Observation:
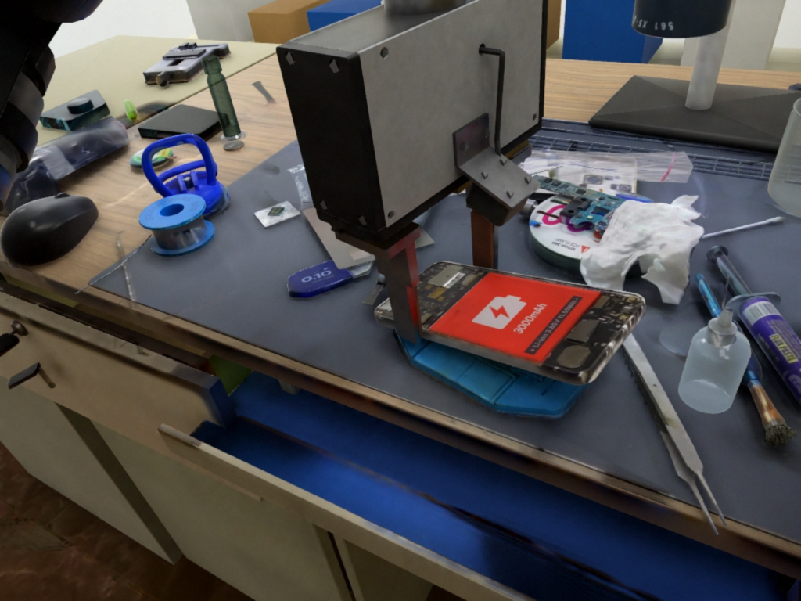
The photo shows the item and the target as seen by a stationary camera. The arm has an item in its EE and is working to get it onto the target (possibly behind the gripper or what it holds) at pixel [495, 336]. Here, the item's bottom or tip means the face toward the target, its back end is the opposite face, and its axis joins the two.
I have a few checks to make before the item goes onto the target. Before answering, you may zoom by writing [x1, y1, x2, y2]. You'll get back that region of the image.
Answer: [320, 50, 740, 470]
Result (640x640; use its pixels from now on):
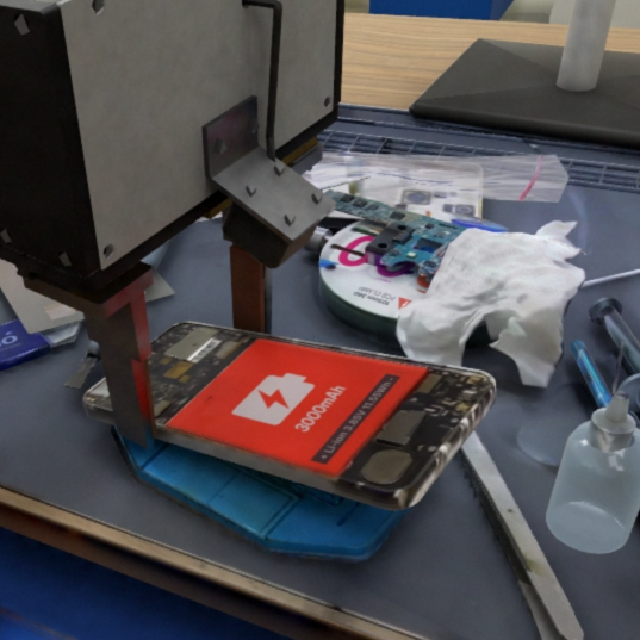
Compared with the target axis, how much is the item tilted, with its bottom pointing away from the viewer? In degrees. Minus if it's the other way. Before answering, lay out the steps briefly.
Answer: Bottom at (272, 405)
10 mm back along its center line: (267, 385)
If it were straight, that would be at (272, 386)
The difference has a component of 1.8 px away from the viewer
At about 1.65 px/mm, that's 1.8 / 1.65 = 1.1 mm
Its back end leans asin(1.1 / 10) = 6° that way, so its bottom points toward the viewer
Answer: -6
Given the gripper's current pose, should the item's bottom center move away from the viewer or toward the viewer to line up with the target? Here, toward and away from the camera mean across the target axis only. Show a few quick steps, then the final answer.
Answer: Bottom at (272, 405), target at (266, 436)
Gap along the axis ≈ 20.2 mm
Pushed straight on, it lands at (272, 442)
Its miss has a component of 6.6 px toward the viewer
Scale that way ≈ 1.67 px/mm
Offset = 6.6 / 1.67 = 4.0 mm
Answer: Away
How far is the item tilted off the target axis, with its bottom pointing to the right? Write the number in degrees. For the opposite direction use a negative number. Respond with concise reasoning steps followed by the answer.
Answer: Bottom at (272, 405)
10 mm back along its center line: (267, 385)
If it were straight, that would be at (272, 386)
The difference has a component of 4.7 px to the left
At about 2.6 px/mm, that's 4.7 / 2.6 = 1.8 mm
Its back end leans asin(1.8 / 10) = 10° that way, so its bottom points to the right
Answer: 10
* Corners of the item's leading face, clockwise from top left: (79, 416), (183, 331), (504, 392), (407, 519)
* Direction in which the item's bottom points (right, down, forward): [0.27, 0.82, 0.50]
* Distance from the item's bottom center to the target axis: 4.5 mm
